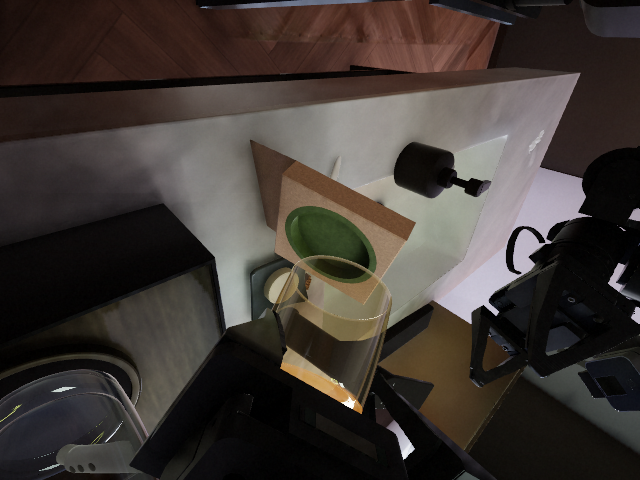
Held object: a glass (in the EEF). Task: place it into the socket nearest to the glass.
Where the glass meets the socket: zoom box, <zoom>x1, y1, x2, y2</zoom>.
<zoom>210, 90, 540, 420</zoom>
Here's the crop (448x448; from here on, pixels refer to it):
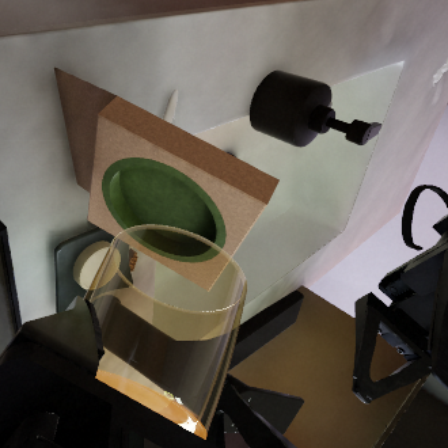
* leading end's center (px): (176, 272)
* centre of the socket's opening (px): (160, 214)
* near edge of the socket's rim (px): (179, 179)
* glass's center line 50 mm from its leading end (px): (142, 365)
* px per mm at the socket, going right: 1.7
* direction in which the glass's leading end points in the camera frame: [0.33, -0.70, 0.64]
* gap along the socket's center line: 39.4 mm
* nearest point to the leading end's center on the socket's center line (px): (126, 262)
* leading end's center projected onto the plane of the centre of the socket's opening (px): (207, 219)
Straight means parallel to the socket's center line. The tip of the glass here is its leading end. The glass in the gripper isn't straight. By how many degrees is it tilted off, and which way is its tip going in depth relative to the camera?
3.2°, tip away from the camera
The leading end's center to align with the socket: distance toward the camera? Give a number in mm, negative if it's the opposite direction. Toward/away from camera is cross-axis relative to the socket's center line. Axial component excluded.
-20.2
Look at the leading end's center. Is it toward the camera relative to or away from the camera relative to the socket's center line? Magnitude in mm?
toward, 20.2 mm
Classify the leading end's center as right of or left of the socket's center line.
right
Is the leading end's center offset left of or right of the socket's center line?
right
